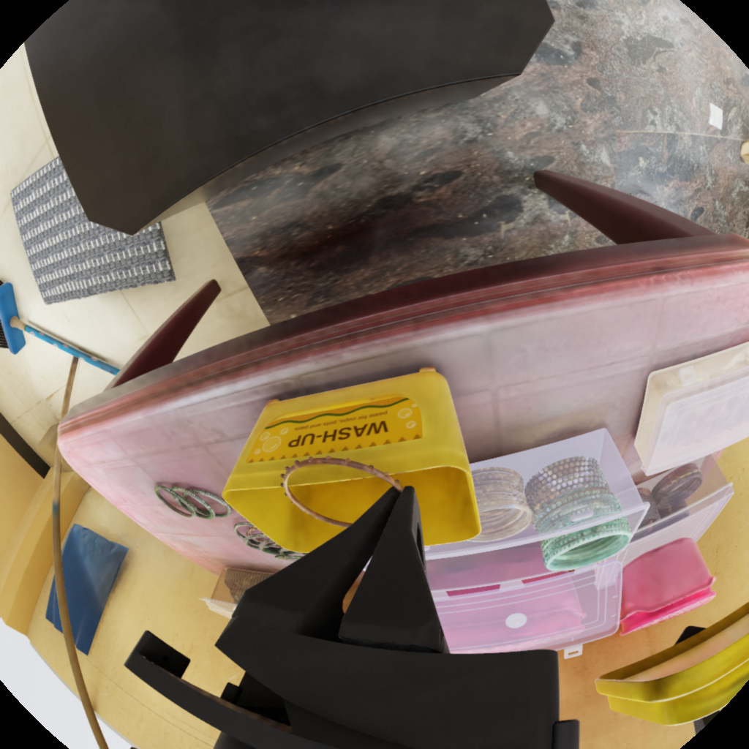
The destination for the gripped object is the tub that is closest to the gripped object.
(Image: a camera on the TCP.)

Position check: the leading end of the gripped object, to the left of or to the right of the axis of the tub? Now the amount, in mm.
5.3 mm left
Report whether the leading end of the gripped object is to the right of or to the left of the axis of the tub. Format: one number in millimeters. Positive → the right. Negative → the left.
-5.3
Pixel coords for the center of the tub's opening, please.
[354, 522]
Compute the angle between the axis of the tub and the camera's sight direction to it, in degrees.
64
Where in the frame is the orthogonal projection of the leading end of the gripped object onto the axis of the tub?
[353, 529]
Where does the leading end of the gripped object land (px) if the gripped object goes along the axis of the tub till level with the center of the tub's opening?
[346, 488]
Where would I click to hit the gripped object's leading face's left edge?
[281, 481]
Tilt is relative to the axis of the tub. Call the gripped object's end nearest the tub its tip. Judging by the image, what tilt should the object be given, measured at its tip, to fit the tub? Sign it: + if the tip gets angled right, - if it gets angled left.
-6°
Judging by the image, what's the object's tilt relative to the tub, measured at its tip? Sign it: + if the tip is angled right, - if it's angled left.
6°
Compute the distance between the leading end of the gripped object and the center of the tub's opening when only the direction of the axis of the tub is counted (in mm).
4.0
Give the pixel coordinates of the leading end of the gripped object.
[345, 496]
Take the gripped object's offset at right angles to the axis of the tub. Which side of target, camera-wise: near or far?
Near.
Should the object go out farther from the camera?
Yes
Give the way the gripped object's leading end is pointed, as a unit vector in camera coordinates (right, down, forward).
[0.15, -0.61, 0.78]
